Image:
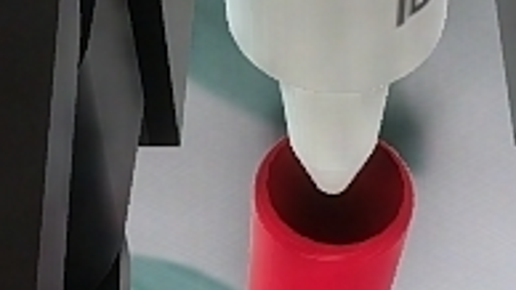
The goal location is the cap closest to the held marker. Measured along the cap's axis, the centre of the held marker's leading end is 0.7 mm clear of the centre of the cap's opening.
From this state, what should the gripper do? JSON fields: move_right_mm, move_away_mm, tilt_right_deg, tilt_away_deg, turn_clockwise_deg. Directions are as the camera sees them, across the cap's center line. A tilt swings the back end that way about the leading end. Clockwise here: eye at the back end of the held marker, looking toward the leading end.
{"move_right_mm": 0.4, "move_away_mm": 0.2, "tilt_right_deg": 4, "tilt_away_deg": 2, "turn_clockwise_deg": 0}
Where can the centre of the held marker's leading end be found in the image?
[332, 181]
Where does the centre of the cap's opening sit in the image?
[335, 184]
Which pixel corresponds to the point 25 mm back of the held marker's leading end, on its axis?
[336, 15]
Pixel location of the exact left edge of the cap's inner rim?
[267, 173]
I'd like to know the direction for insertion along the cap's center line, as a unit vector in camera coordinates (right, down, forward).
[-0.10, 0.67, 0.74]
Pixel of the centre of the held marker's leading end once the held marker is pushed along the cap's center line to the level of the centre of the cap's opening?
[331, 185]
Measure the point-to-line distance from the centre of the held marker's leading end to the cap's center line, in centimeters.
0.0 cm
